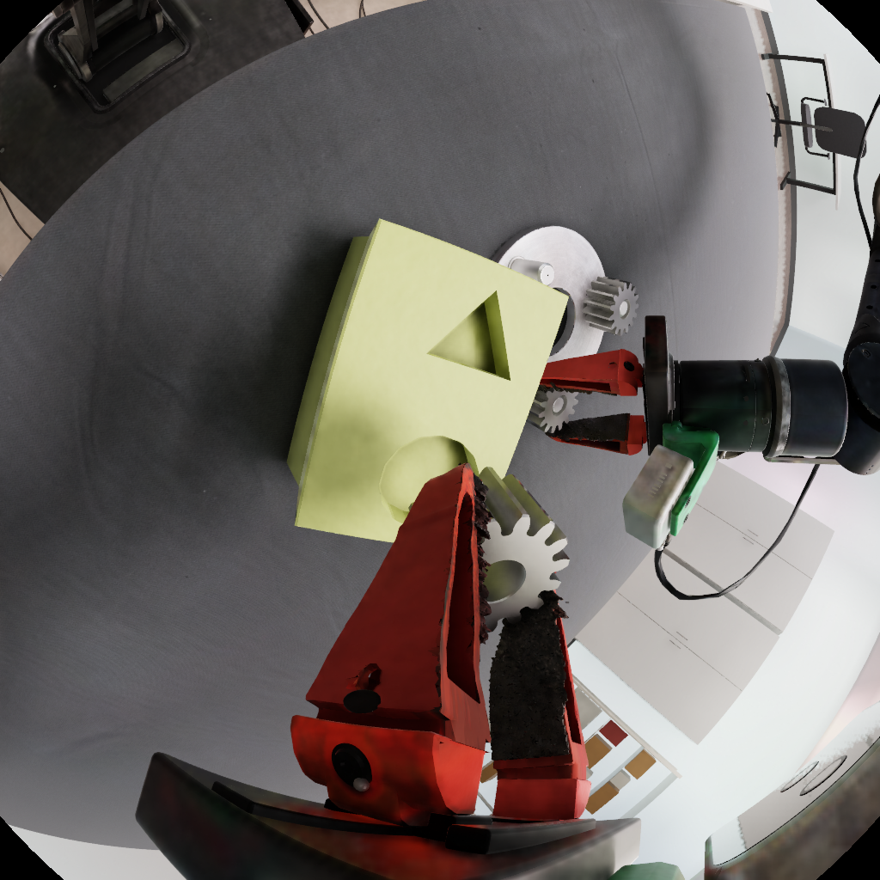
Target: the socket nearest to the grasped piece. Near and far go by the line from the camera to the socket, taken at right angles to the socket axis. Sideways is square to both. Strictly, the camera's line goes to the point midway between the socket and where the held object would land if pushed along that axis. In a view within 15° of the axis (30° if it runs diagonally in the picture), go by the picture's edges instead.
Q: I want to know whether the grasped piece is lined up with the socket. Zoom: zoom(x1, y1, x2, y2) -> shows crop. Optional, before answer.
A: zoom(330, 310, 630, 610)
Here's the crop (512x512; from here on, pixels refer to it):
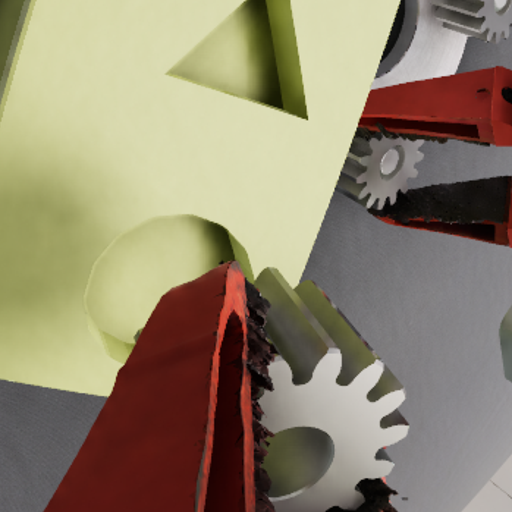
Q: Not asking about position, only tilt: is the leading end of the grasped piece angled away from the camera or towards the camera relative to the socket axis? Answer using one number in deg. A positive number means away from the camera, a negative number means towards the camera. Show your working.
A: If it were straight, the grasped piece would be seen about 37° from end-on
It's seen about 41° from end-on
Its back end leans 41 - 37 = 4° away from the camera, so its leading end points towards the camera
Answer: -4
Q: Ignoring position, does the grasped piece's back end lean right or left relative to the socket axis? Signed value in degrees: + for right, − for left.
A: -3
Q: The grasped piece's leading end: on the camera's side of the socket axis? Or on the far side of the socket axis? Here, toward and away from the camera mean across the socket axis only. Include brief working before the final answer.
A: Leading end at [236, 370], socket at [171, 297]
Gap along the axis ≈ 48.3 mm
Pushed straight in, it lands at [170, 268]
Its miss has a component of 25.7 px towards the camera
Scale that way ≈ 3.63 px/mm
Offset = 25.7 / 3.63 = 7.1 mm
Answer: Camera's side
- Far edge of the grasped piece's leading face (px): [278, 438]
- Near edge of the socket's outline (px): [128, 227]
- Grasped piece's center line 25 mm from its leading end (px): [286, 464]
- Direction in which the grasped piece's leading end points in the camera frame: [-0.25, -0.40, 0.88]
